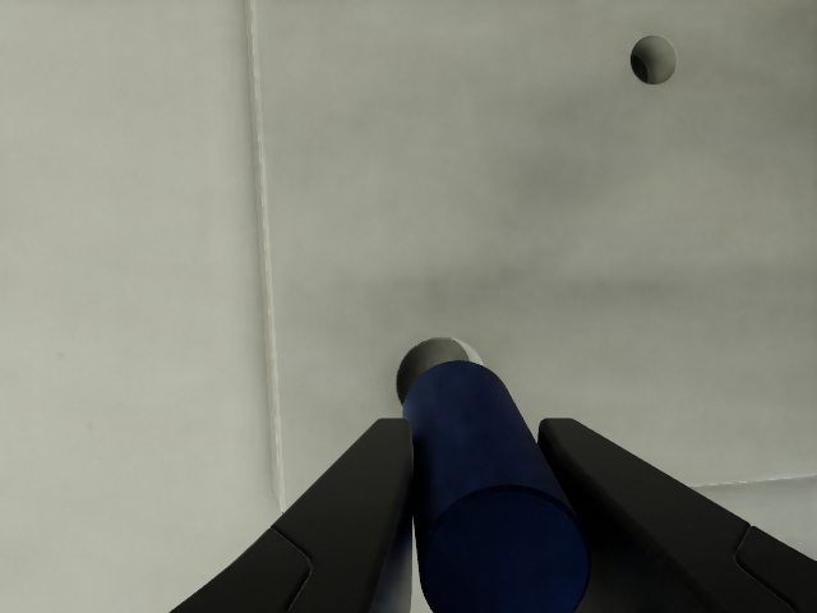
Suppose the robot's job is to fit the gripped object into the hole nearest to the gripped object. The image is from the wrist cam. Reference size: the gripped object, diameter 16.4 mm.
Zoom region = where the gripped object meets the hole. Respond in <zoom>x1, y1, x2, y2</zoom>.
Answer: <zoom>340, 203, 750, 613</zoom>
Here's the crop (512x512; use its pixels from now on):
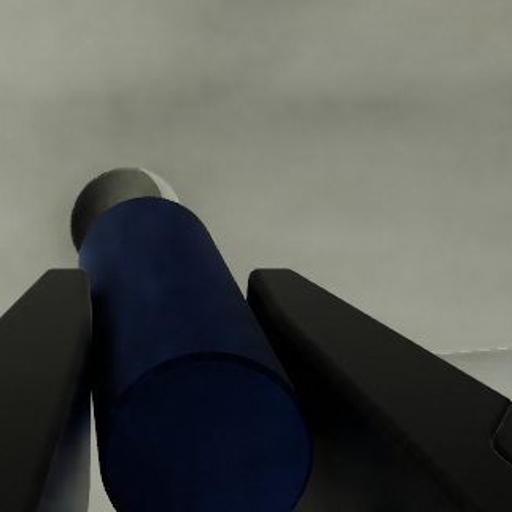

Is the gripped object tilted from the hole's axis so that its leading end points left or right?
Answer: Right

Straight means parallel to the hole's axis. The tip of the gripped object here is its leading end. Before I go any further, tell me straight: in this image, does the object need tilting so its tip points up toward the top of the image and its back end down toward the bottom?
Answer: No

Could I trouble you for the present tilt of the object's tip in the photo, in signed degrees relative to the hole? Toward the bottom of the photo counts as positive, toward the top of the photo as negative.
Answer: -8°

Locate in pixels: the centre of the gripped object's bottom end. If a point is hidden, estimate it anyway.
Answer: [146, 262]

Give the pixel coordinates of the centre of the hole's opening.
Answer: [127, 224]

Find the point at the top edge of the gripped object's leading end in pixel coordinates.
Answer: [148, 195]

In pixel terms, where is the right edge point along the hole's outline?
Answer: [182, 223]

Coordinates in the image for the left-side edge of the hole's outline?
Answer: [70, 224]

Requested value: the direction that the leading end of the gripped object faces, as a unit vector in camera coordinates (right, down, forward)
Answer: [-0.04, -0.18, 0.98]

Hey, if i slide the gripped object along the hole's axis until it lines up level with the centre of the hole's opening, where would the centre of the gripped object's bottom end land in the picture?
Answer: [106, 226]
